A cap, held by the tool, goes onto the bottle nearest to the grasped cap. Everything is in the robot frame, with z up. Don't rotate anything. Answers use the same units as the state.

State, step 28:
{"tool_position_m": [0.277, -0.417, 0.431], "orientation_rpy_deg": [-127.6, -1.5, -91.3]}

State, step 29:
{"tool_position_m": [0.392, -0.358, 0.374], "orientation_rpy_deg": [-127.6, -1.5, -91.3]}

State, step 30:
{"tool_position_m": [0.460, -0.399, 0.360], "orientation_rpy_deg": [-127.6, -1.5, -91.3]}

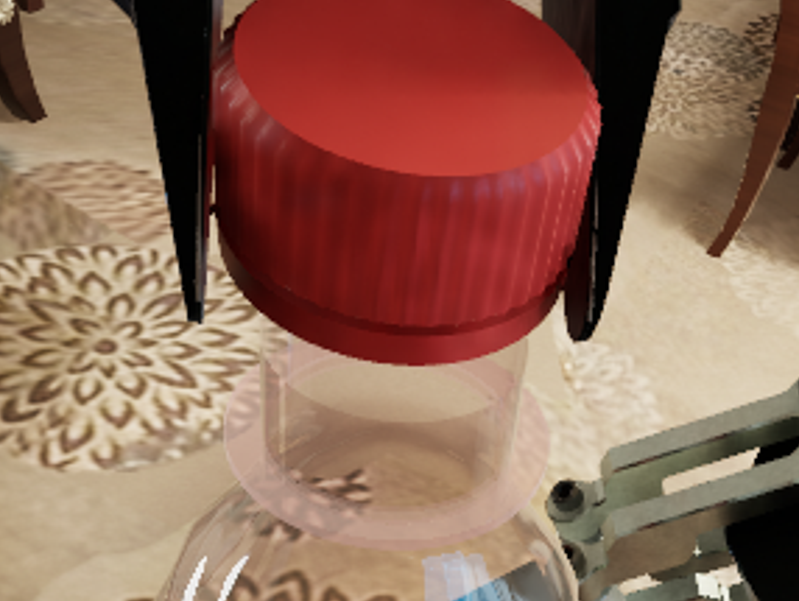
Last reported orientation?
[-127.6, -1.5, -91.3]
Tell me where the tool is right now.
[0.460, -0.399, 0.360]
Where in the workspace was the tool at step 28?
[0.277, -0.417, 0.431]
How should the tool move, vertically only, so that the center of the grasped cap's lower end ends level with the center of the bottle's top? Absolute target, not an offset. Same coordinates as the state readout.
[0.460, -0.399, 0.339]
